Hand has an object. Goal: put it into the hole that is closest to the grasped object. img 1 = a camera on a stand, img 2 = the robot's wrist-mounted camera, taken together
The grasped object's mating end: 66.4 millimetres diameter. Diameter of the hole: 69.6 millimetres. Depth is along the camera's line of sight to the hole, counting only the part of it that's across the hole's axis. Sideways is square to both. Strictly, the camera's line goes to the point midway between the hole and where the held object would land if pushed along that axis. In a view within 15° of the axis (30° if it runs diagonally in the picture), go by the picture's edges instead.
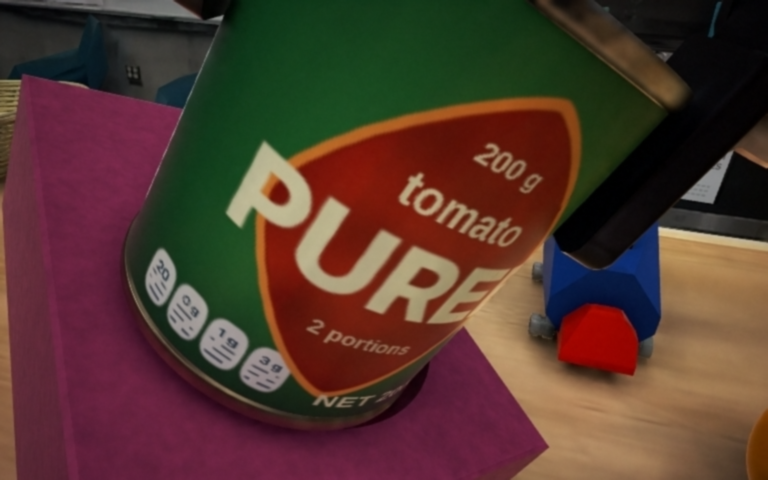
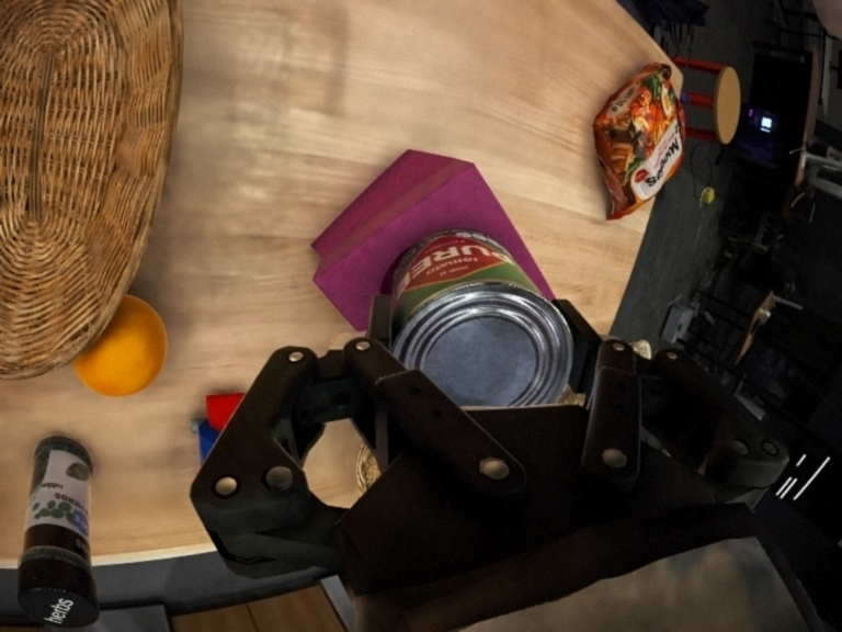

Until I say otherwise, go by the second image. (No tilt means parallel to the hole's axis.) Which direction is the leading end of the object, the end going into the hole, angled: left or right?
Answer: right
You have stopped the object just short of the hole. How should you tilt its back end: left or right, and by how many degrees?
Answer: Right, 3.3°
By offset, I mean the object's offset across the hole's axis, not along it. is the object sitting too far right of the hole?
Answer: yes
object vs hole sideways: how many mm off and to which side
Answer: 6 mm, right
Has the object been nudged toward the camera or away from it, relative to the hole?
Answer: Toward it
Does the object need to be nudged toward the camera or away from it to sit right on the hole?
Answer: Away from it
